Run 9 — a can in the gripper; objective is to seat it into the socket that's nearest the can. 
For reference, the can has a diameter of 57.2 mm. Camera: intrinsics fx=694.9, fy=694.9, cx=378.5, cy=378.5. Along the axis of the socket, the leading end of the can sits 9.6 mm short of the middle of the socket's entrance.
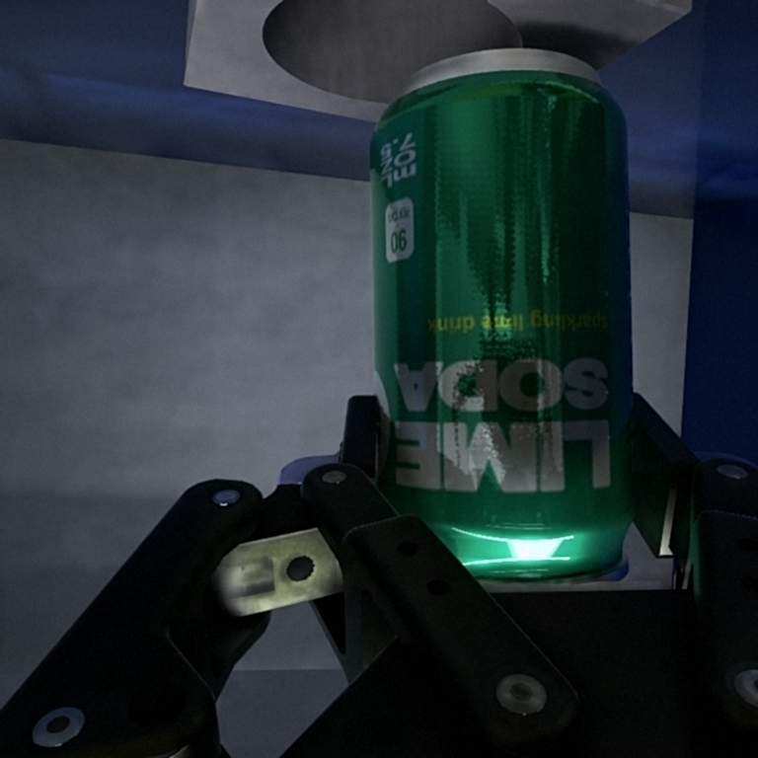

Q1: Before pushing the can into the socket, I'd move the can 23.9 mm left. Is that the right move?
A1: No. Swing the can's tail end 5 degrees left, pivoting on its leading end. Then make that move, and slide it straight in.
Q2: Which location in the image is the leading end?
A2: (493, 96)
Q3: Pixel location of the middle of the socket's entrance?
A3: (392, 52)
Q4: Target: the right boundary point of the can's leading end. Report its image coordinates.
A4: (598, 92)
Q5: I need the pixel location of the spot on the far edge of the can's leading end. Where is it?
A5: (484, 134)
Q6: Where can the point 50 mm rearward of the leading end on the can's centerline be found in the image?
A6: (498, 315)
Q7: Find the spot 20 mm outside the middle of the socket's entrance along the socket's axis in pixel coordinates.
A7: (386, 138)
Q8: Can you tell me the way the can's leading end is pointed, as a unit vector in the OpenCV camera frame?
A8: [-0.02, -1.00, 0.01]
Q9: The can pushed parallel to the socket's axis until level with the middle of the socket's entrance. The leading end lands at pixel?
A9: (496, 55)
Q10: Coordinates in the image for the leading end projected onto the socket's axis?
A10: (389, 93)
